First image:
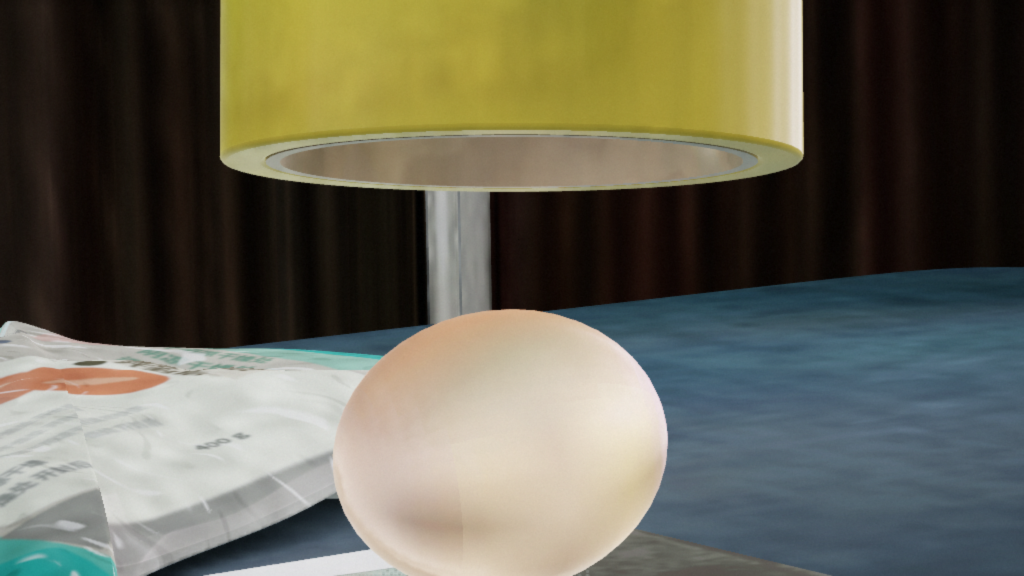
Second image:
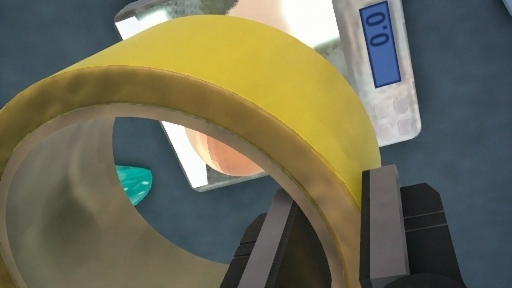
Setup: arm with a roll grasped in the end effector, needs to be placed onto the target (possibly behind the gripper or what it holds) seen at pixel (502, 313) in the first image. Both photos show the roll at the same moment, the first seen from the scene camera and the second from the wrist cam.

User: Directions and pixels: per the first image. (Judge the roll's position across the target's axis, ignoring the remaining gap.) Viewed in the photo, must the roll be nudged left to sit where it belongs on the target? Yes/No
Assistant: Yes
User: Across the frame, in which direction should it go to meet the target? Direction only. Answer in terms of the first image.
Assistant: left
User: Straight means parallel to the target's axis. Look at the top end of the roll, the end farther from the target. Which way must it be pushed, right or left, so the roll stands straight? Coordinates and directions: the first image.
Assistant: Left
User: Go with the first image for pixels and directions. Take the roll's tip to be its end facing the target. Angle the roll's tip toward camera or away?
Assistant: away
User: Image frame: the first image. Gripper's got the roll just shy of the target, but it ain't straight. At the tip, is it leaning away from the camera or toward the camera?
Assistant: Toward
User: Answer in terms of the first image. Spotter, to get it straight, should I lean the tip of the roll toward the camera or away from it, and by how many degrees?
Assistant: Away from the camera, 11°
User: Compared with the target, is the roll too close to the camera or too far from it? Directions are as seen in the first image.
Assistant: Too far
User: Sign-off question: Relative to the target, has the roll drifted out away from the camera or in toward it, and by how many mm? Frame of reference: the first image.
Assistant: Out away from the camera, 1.5 mm
